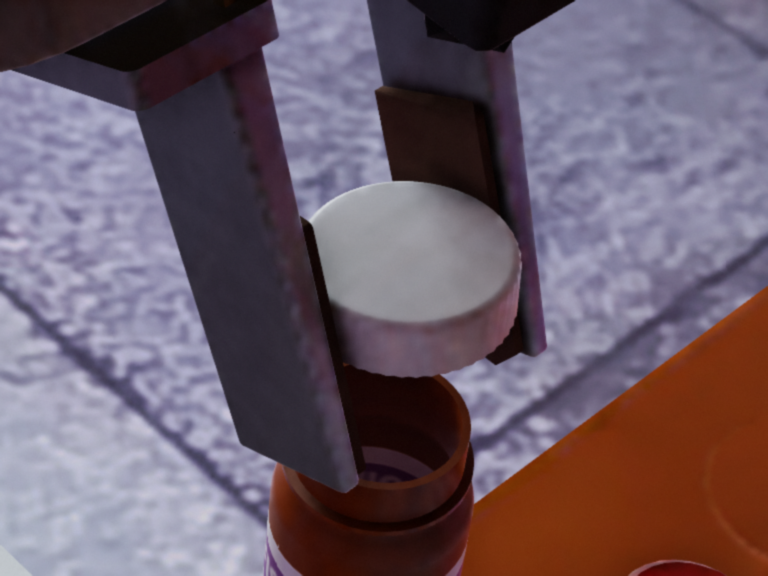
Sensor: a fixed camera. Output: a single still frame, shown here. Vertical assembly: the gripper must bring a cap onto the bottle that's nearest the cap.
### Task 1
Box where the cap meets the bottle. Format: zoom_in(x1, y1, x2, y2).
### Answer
zoom_in(190, 130, 610, 550)
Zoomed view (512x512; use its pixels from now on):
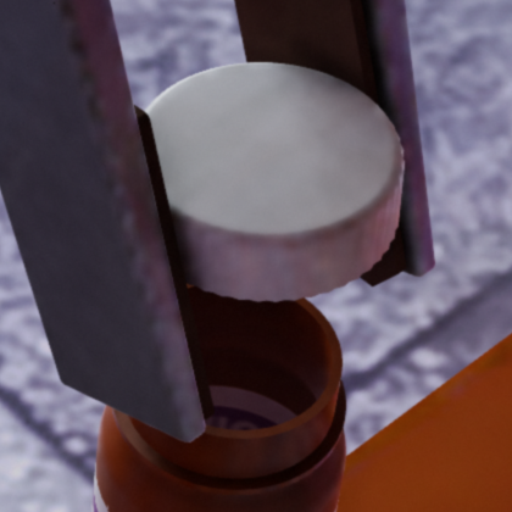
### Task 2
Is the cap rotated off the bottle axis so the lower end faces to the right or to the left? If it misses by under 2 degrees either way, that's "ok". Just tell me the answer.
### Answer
right
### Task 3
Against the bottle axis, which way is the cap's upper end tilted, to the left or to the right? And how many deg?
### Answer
left, 3.6 degrees
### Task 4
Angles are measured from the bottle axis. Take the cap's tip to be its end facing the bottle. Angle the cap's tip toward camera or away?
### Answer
away
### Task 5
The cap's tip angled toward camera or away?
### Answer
toward
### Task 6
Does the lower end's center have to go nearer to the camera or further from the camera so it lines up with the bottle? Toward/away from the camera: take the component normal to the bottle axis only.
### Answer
nearer
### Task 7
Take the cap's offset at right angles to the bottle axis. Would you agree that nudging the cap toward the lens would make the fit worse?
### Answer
No
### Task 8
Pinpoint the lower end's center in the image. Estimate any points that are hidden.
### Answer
(263, 206)
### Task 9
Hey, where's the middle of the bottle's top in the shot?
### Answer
(235, 353)
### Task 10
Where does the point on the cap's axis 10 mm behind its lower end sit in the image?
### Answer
(266, 150)
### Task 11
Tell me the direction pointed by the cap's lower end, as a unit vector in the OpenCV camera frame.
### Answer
[-0.03, 0.74, 0.68]
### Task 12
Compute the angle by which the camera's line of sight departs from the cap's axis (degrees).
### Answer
47.3 degrees
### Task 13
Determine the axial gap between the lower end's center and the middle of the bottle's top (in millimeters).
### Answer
29.5 mm
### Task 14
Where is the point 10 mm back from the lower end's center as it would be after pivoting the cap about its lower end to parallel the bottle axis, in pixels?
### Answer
(271, 154)
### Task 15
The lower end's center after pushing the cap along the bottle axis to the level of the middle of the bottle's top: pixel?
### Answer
(243, 348)
